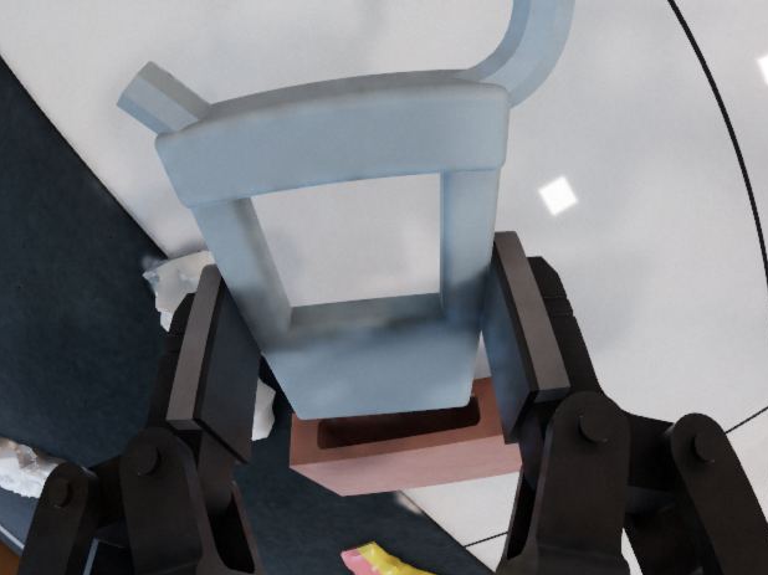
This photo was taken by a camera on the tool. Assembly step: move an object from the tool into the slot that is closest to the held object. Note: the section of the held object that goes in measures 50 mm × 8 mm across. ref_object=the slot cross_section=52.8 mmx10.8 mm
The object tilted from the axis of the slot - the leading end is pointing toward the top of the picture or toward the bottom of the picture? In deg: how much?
Down, 3 degrees
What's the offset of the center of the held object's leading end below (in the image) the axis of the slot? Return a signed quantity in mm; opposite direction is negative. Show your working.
Leading end at x=382, y=403, slot at x=394, y=422
Gap along the axis ≈ 10.1 mm
Pushed straight in, it lands at x=392, y=416
Its miss has a component of 6.2 px toward the top of the picture
Scale that way ≈ 2.96 px/mm
Offset = 6.2 / 2.96 = 2.1 mm
Answer: -2.1
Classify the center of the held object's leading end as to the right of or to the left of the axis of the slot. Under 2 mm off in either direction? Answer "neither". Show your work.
Leading end at x=382, y=403, slot at x=394, y=422
Gap along the axis ≈ 10.1 mm
Pushed straight in, it lands at x=392, y=416
Its miss has a component of 1.5 px left
Scale that way ≈ 3.11 px/mm
Offset = 1.5 / 3.11 = 0.5 mm
Answer: neither
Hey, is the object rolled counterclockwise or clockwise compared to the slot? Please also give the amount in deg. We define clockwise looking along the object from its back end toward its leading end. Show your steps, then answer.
Across its leading end, its midline runs from x=299, y=410 to x=467, y=396
Matched to the slot, that would run from x=299, y=408 to x=467, y=397
So it's rolled about 1° counterclockwise
Answer: Counterclockwise, 1 degree
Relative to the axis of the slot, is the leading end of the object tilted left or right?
Left
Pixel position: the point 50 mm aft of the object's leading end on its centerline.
x=359, y=282
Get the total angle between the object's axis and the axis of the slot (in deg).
14 degrees
